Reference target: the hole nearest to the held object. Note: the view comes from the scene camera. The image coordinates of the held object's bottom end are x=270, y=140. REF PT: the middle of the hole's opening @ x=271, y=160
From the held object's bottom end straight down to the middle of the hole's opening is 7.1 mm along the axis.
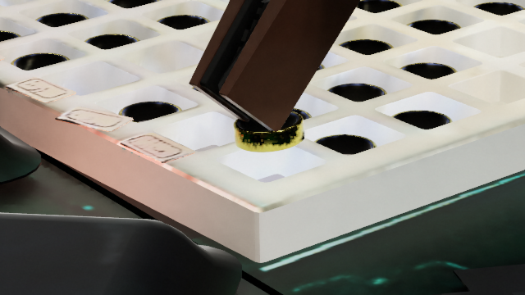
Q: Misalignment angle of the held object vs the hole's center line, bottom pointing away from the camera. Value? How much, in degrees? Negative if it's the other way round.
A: -2

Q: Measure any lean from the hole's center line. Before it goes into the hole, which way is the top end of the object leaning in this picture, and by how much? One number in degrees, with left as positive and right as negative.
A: 4°

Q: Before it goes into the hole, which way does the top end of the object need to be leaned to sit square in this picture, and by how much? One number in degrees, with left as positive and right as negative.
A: -4°
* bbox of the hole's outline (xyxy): [214, 139, 328, 183]
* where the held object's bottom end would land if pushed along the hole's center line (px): x=270, y=160
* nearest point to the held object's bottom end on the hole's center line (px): x=271, y=141
